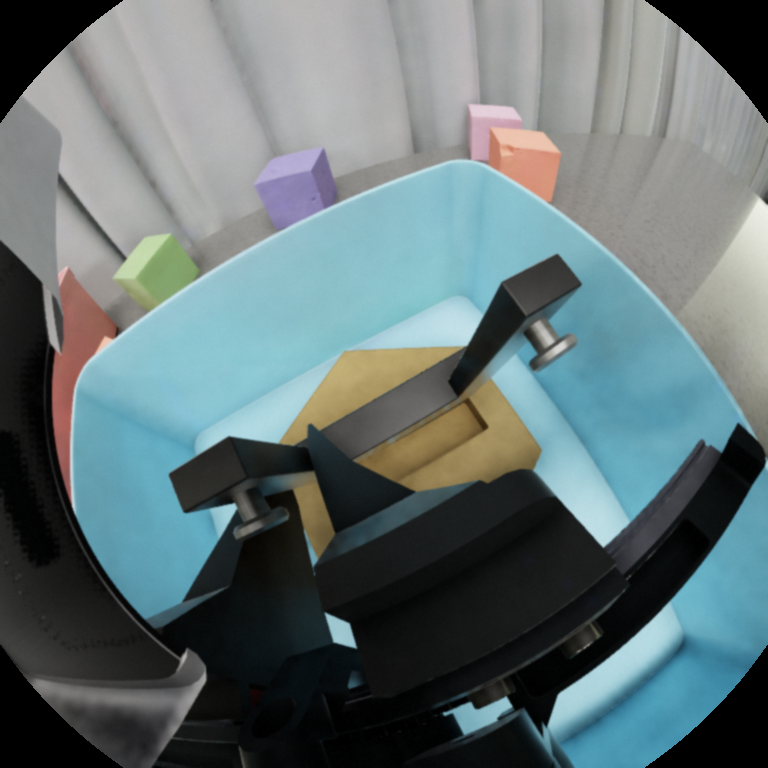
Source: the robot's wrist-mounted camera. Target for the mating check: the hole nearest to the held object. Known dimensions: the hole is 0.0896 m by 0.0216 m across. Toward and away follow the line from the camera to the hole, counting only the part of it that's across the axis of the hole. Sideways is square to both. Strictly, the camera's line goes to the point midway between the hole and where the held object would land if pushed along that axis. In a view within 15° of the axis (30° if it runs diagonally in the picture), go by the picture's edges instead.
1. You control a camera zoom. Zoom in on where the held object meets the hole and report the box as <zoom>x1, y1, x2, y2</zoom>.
<zoom>210, 100, 660, 550</zoom>
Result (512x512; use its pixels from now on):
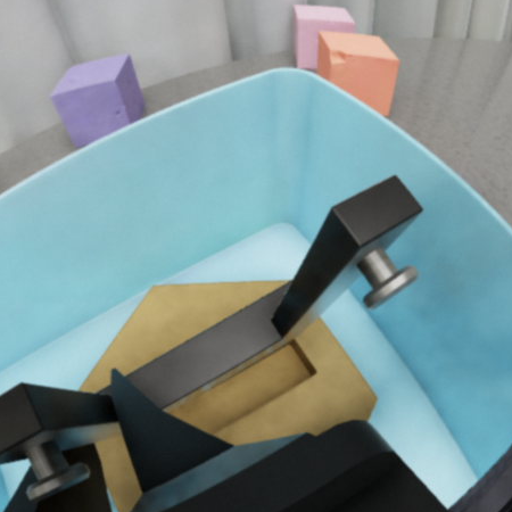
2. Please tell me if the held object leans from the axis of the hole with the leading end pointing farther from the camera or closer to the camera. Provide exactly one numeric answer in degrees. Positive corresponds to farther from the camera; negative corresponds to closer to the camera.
14
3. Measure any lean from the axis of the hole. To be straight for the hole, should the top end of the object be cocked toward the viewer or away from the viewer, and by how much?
Away from the viewer, 14°
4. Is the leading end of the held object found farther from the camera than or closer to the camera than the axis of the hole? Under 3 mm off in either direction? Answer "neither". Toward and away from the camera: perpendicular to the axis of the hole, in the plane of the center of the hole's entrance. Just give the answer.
farther
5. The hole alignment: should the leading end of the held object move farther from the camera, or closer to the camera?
closer
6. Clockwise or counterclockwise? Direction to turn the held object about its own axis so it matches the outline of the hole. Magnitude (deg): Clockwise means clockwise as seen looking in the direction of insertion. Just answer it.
clockwise, 1°
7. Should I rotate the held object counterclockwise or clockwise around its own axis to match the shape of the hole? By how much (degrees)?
clockwise, 1°
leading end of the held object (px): (206, 368)
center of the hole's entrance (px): (218, 403)
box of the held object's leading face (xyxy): [112, 304, 299, 433]
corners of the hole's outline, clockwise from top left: (119, 429), (291, 334), (317, 372), (139, 472)
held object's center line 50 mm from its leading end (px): (200, 350)
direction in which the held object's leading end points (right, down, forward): [0.06, 0.23, 0.97]
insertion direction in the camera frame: [0.15, 0.43, 0.89]
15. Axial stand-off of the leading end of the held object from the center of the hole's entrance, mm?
Hard to tell when looking along the axis: about 0 to 14 mm. A look from the side would help.
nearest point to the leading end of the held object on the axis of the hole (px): (215, 397)
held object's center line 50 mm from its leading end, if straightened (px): (184, 315)
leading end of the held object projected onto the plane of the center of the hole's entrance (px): (209, 376)
